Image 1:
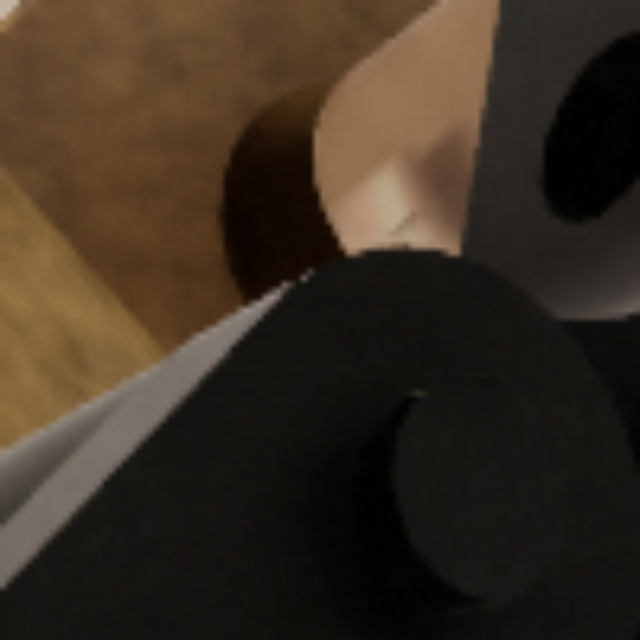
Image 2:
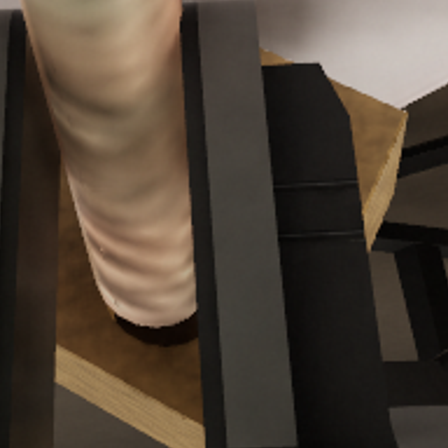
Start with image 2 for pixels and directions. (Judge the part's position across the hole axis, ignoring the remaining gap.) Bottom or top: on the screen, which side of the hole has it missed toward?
bottom
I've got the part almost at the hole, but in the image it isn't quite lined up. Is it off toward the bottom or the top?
bottom
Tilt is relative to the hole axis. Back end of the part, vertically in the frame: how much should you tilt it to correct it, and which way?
9.5°, down
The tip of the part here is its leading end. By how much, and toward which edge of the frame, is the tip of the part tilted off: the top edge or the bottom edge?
9.5° toward the bottom edge
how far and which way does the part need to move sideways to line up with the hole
0.6 mm right
